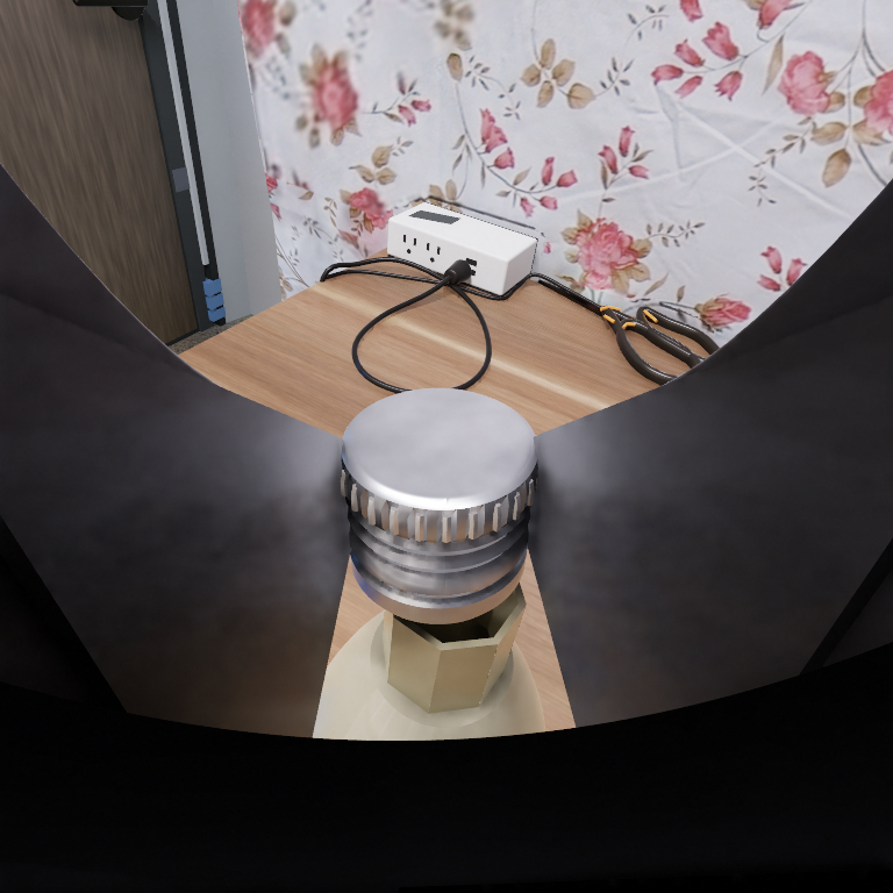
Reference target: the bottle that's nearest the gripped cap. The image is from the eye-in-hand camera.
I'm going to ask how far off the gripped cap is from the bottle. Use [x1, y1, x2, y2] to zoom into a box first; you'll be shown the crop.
[250, 400, 580, 730]
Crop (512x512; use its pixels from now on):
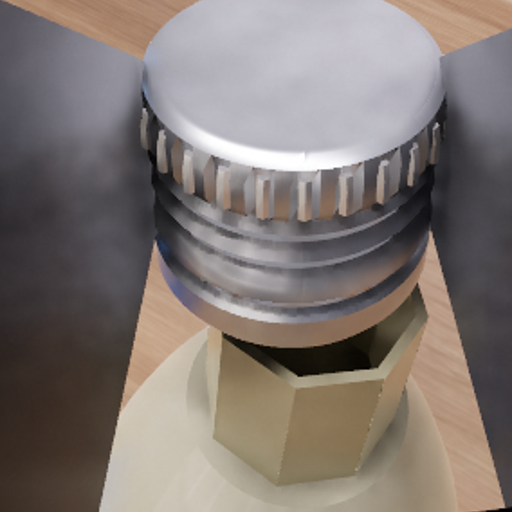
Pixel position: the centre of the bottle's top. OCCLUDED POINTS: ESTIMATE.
(319, 290)
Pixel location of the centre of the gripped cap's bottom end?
(291, 240)
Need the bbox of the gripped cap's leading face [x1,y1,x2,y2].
[158, 150, 424, 354]
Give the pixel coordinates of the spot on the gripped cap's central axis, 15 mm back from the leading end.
(293, 152)
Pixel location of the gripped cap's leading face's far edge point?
(310, 150)
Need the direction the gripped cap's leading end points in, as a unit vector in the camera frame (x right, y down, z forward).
[-0.02, 0.79, 0.62]
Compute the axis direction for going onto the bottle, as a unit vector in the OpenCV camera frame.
[-0.11, 0.75, 0.66]
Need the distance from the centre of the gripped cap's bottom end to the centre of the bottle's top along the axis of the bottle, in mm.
5.9 mm
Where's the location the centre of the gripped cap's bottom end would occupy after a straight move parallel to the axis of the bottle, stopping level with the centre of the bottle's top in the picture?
(287, 269)
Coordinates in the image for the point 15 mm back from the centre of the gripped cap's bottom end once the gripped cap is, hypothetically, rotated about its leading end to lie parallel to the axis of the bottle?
(304, 158)
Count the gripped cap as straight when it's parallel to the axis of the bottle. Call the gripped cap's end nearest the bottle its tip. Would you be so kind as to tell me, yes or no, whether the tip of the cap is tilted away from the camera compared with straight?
No
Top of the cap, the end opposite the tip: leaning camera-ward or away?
Away
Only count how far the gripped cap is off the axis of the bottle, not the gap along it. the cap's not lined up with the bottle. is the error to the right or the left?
to the left
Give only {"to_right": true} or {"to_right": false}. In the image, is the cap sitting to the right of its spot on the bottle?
{"to_right": false}
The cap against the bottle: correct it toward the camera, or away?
toward the camera
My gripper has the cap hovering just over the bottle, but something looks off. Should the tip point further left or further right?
Further left.
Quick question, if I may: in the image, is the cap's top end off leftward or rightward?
It is off 6° leftward.
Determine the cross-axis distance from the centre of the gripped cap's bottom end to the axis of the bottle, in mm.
5.1 mm
